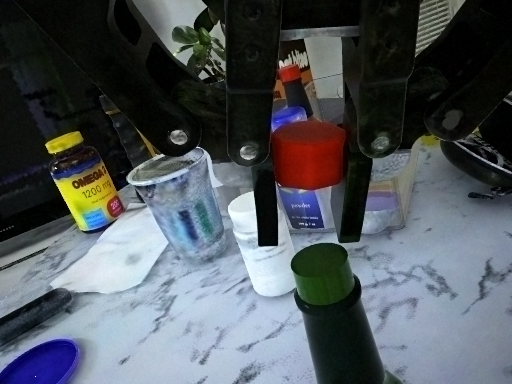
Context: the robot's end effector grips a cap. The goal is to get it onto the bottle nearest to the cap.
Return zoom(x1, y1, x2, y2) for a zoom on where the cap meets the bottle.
zoom(160, 80, 420, 340)
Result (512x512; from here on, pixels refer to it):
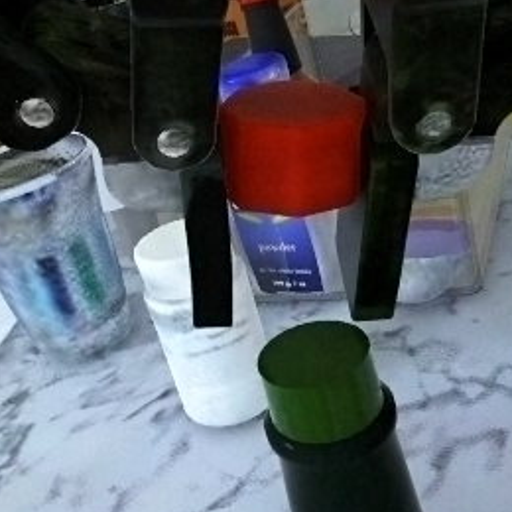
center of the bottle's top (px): (312,352)
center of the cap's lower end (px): (290,184)
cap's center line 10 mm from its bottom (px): (290,128)
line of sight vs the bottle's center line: 56°
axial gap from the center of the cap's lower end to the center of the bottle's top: 29.8 mm
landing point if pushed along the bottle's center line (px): (330,333)
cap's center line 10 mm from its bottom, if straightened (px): (276,129)

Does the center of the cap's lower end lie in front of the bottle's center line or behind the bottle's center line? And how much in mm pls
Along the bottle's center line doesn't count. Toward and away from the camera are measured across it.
behind, 4.7 mm

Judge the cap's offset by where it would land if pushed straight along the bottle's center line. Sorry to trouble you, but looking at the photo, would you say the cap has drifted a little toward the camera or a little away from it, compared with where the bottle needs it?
away

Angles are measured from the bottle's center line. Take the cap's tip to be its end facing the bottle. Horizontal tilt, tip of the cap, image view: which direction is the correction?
Right

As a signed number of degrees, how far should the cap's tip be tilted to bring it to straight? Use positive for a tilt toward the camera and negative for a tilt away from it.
+3°

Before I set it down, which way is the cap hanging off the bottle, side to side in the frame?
Right
